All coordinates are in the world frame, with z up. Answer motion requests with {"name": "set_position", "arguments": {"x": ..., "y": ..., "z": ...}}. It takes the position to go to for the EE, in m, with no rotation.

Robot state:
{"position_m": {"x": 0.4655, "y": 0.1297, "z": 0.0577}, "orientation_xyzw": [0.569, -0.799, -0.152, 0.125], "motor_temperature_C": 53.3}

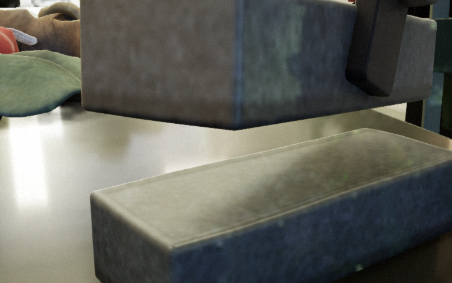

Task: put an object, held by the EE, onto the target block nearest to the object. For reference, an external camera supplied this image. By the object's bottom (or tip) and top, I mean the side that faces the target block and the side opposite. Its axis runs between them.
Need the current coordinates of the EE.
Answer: {"x": 0.4655, "y": 0.1297, "z": 0.0577}

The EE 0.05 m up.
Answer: {"name": "set_position", "arguments": {"x": 0.4655, "y": 0.1297, "z": 0.1077}}

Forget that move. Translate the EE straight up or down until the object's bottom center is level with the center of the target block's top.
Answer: {"name": "set_position", "arguments": {"x": 0.4655, "y": 0.1297, "z": 0.0352}}
